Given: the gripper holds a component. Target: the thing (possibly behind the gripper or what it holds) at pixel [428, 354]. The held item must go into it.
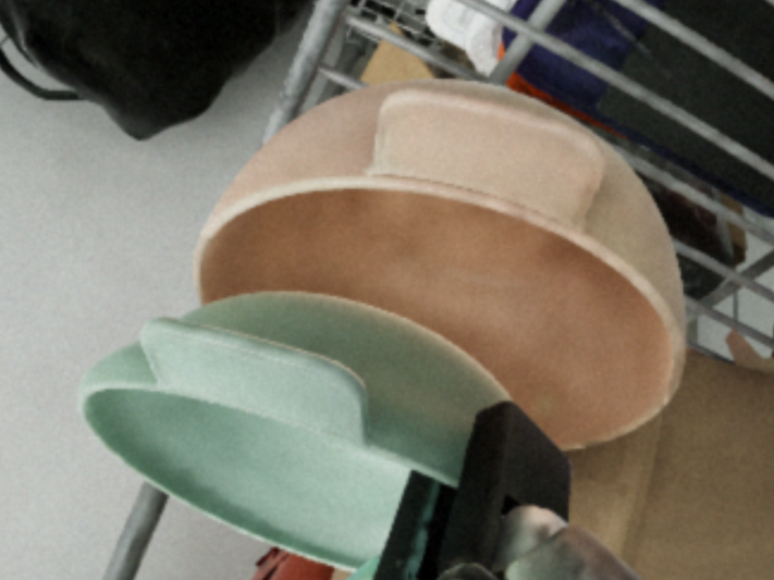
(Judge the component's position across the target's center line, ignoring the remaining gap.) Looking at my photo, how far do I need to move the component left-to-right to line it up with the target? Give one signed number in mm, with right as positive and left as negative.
+15.3 mm
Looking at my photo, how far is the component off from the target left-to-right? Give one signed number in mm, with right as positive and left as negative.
-15.3 mm
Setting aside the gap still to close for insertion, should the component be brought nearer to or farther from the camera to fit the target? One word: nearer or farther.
nearer
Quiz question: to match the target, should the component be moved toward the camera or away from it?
Toward it
